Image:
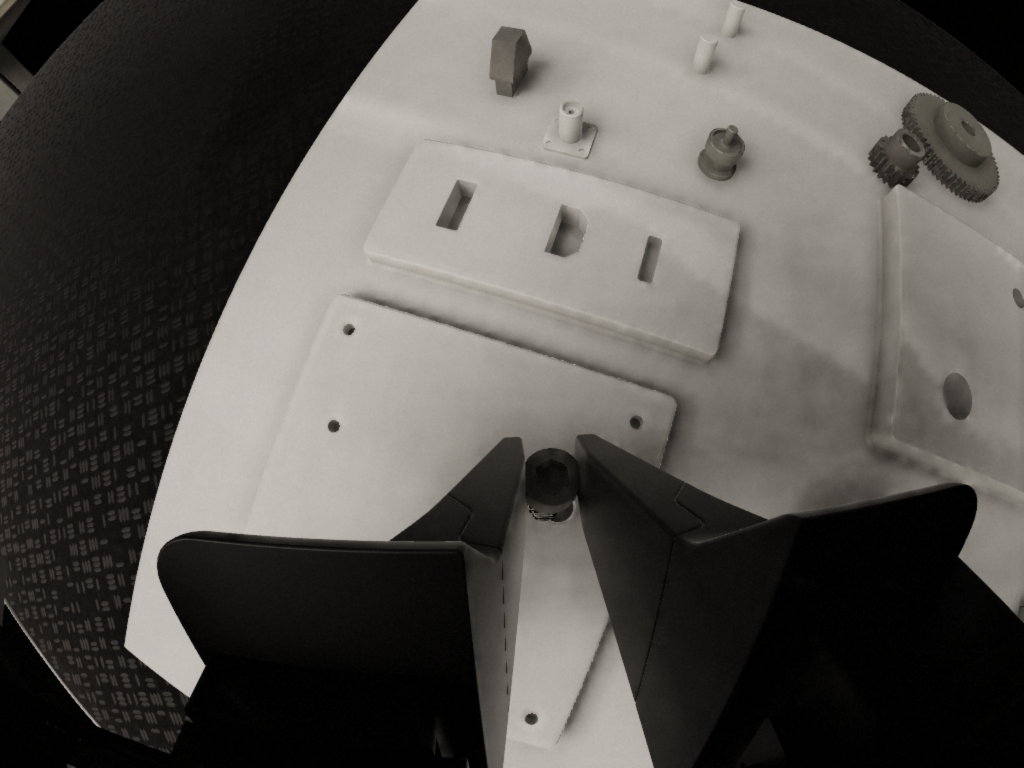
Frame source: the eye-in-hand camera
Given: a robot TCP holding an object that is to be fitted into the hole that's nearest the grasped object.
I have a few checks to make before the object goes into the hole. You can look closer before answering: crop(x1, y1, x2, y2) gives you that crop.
crop(480, 460, 590, 570)
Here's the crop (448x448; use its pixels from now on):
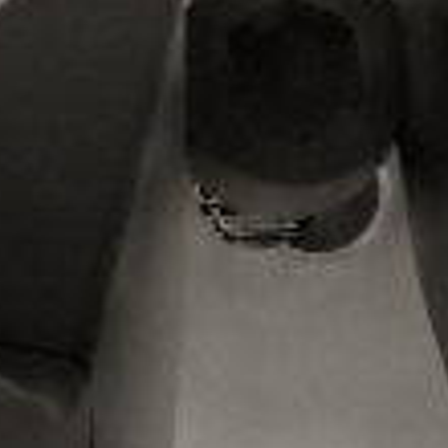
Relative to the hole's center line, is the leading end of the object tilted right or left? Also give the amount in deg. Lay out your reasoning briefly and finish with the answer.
Leading end at (256, 187)
20 mm back along its center line: (281, 107)
If it were straight, that would be at (257, 194)
The difference has a component of 24.4 px right
At about 18.29 px/mm, that's 24.4 / 18.29 = 1.3 mm
Its back end leans asin(1.3 / 20) = 4° that way, so its leading end points left
So: Left, 4°
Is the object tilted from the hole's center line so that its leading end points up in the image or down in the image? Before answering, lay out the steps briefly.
Leading end at (256, 187)
20 mm back along its center line: (281, 107)
If it were straight, that would be at (257, 194)
The difference has a component of 86.8 px up in the image
At about 18.15 px/mm, that's 86.8 / 18.15 = 4.8 mm
Its back end leans asin(4.8 / 20) = 14° that way, so its leading end points down in the image
So: Down
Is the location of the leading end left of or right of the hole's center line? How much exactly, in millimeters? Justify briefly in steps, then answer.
Leading end at (256, 187), hole at (322, 193)
Gap along the axis ≈ 4.9 mm
Pushed straight in, it lands at (256, 185)
Its miss has a component of 66.5 px left
Scale that way ≈ 15.0 px/mm
Offset = 66.5 / 15.0 = 4.4 mm
So: Left, 4.4 mm
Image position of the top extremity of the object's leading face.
(254, 125)
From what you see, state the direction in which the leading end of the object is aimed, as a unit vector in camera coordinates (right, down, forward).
[-0.01, 0.45, 0.89]
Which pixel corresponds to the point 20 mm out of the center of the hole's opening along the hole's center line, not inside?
(335, 201)
